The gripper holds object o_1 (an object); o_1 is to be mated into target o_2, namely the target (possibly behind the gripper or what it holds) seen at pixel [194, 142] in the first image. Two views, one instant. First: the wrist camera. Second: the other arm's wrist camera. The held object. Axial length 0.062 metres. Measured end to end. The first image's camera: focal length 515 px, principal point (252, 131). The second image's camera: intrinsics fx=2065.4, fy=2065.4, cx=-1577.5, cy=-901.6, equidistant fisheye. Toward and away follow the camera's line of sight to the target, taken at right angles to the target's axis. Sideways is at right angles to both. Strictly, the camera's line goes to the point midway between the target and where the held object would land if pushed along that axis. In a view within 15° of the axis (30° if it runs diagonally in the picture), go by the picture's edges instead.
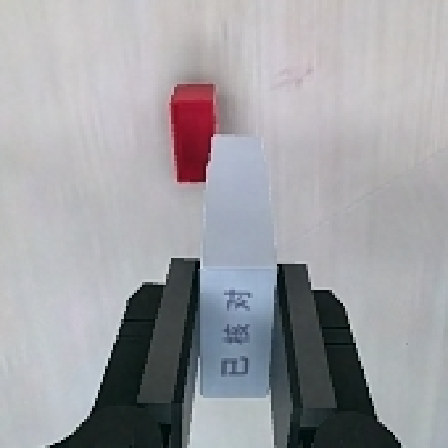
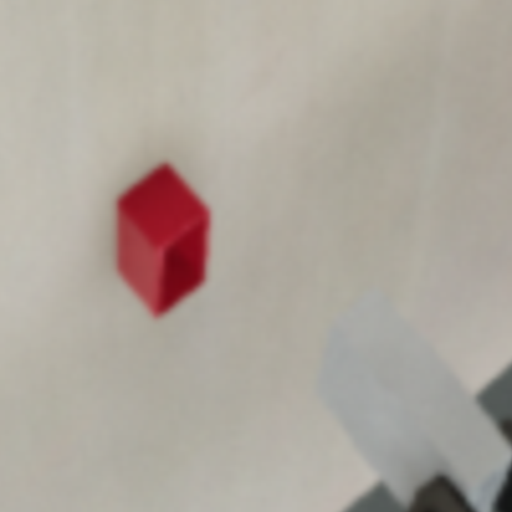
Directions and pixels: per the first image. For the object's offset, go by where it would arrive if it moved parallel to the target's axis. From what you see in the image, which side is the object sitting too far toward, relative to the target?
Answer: The right

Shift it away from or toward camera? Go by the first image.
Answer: Away

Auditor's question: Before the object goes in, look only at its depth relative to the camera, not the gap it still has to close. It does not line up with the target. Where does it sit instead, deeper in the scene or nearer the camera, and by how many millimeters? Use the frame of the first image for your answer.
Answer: Nearer the camera, 9.6 mm

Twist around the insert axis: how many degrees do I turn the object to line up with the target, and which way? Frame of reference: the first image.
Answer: 3°, counterclockwise

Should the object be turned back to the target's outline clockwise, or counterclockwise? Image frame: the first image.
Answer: counterclockwise

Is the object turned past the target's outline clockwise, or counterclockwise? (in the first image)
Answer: clockwise
